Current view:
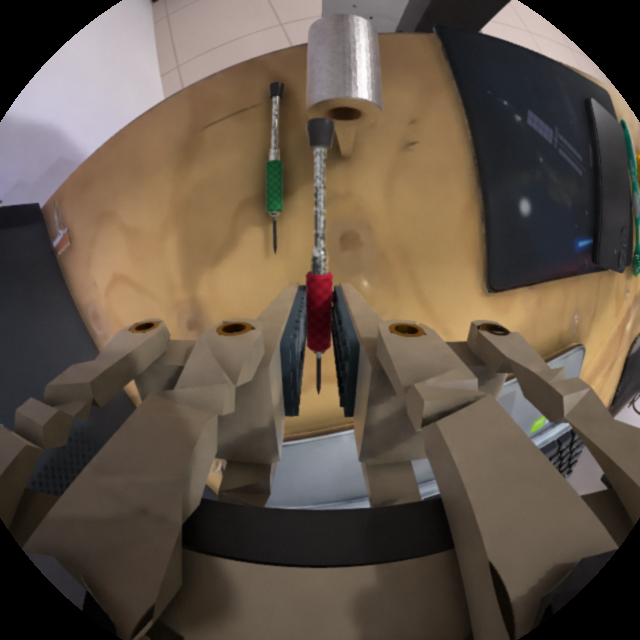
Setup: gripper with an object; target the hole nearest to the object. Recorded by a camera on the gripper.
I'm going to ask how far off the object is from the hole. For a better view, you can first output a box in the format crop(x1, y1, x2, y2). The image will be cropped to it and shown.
crop(250, 60, 390, 200)
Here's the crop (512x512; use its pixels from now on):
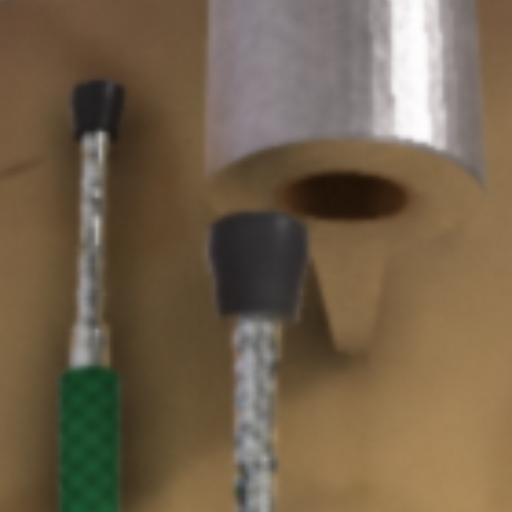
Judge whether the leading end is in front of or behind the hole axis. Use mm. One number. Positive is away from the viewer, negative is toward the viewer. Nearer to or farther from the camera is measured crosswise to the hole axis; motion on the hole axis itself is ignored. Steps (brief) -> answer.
Leading end at (258, 223), hole at (345, 198)
Gap along the axis ≈ 5.6 mm
Pushed straight in, it lands at (258, 174)
Its miss has a component of 22.9 px toward the viewer
Scale that way ≈ 4.11 px/mm
Offset = 22.9 / 4.11 = 5.6 mm
So: -5.6
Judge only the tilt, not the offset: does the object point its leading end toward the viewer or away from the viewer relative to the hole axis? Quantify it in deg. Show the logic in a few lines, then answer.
If it were straight, the object would be seen about 67° from end-on
It's seen about 70° from end-on
Its rear end leans 70 - 67 = 3° away from the viewer, so its leading end points toward the viewer
So: 3° toward
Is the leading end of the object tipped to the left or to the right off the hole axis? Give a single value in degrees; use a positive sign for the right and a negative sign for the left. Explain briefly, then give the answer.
Leading end at (258, 223)
20 mm back along its center line: (256, 423)
If it were straight, that would be at (256, 420)
The difference has a component of 0.7 px to the left
At about 11.12 px/mm, that's 0.7 / 11.12 = 0.1 mm
Its rear end leans asin(0.1 / 20) = 0° that way
So: 0
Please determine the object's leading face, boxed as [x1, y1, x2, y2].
[207, 207, 308, 238]
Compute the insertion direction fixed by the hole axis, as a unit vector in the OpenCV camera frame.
[0.01, -0.94, -0.35]
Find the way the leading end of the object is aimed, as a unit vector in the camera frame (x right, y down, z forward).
[0.01, -0.91, -0.41]
